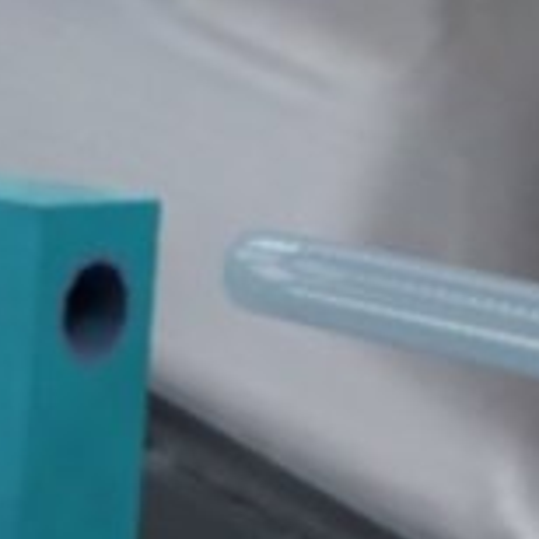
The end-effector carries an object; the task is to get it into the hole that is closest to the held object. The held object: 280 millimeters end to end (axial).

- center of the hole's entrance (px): [95, 310]
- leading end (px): [231, 263]
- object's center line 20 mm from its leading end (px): [430, 307]
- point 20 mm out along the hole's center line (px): [293, 344]
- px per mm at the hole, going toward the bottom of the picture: 12.4
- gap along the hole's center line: 14 mm
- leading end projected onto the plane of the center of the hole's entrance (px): [90, 240]
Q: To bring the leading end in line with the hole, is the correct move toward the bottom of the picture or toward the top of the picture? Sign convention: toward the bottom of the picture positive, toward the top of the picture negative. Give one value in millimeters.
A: 5
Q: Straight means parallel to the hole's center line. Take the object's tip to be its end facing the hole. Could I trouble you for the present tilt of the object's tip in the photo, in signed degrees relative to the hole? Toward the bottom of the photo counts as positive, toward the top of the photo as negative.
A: -2°
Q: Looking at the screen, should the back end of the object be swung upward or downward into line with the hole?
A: upward
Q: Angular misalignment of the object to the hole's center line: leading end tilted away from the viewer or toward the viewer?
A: away
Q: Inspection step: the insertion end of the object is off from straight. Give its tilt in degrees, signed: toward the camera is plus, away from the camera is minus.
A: -2°
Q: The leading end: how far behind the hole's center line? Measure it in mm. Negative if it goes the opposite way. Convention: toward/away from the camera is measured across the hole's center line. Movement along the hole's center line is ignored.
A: -2
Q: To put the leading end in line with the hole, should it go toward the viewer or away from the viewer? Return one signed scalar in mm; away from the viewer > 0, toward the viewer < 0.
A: 2
